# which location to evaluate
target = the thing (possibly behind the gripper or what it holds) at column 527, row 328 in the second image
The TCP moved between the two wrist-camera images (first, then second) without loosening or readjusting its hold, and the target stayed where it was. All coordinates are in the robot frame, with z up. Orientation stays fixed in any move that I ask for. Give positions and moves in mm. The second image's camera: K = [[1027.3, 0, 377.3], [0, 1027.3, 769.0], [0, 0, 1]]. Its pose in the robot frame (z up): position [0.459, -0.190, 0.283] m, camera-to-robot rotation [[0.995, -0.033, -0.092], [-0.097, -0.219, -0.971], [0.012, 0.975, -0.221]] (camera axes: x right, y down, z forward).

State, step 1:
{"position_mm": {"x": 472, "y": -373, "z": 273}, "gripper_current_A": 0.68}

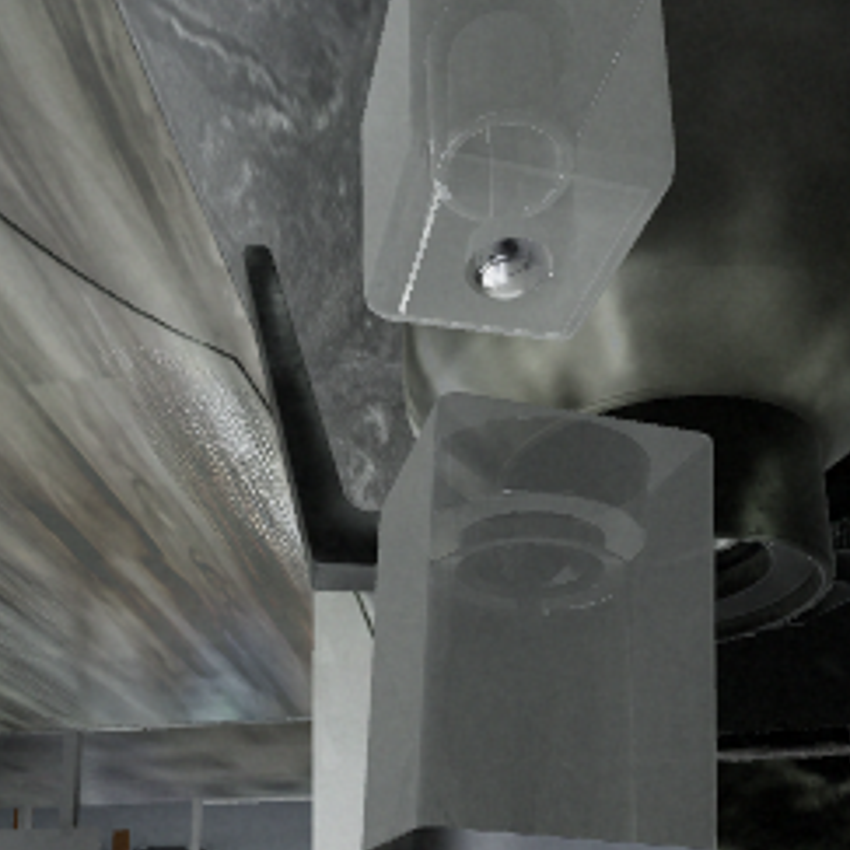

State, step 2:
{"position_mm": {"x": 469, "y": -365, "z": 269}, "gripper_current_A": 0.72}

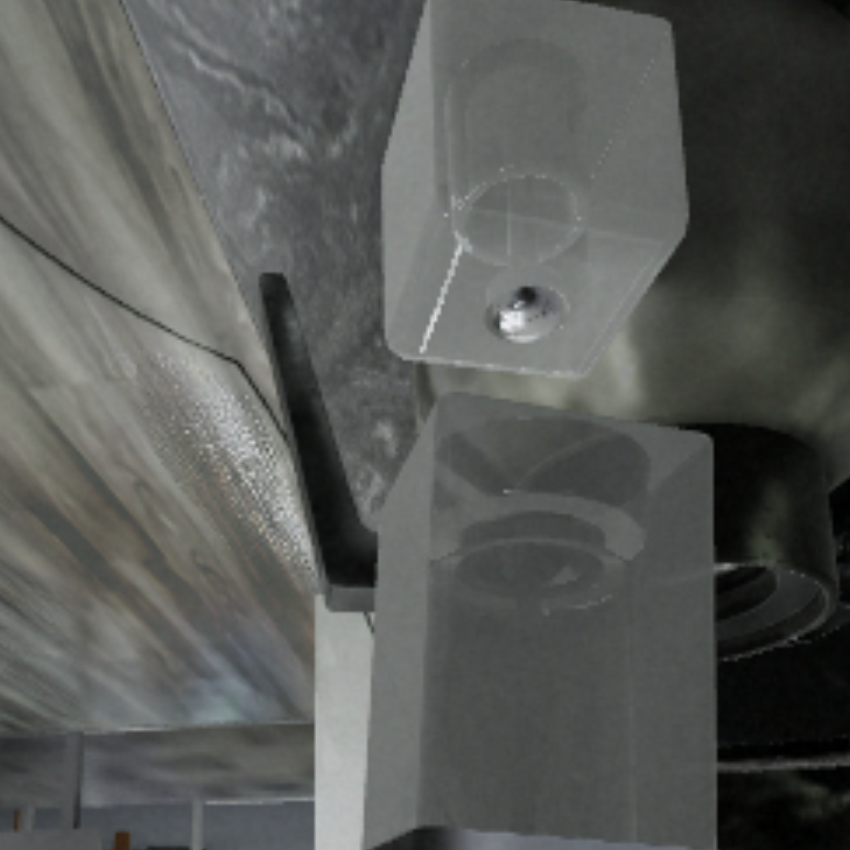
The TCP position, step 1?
{"x": 472, "y": -373, "z": 273}

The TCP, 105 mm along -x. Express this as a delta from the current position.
{"x": -105, "y": 0, "z": 0}
